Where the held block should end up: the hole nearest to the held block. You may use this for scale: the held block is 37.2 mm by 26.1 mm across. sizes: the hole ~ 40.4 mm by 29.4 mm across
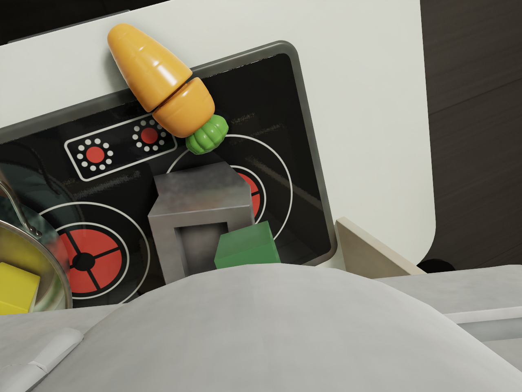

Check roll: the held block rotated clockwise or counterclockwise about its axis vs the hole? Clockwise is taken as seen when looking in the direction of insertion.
Counterclockwise
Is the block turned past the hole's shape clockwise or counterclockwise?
counterclockwise
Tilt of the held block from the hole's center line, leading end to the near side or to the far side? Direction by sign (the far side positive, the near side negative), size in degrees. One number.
13
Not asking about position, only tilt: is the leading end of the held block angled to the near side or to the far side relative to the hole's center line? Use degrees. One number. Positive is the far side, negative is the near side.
13
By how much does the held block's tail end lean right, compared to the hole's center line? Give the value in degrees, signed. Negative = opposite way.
-1
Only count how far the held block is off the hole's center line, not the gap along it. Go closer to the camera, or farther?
Farther.
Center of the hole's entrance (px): (206, 255)
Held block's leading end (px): (254, 259)
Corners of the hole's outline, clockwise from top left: (173, 227), (226, 221), (236, 282), (187, 287)
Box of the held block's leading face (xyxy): [220, 220, 287, 296]
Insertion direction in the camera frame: [-0.02, -0.41, 0.91]
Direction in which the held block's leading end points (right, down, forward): [-0.03, -0.20, 0.98]
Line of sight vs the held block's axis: 21 degrees
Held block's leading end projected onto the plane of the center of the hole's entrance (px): (254, 249)
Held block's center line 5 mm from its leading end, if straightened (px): (254, 264)
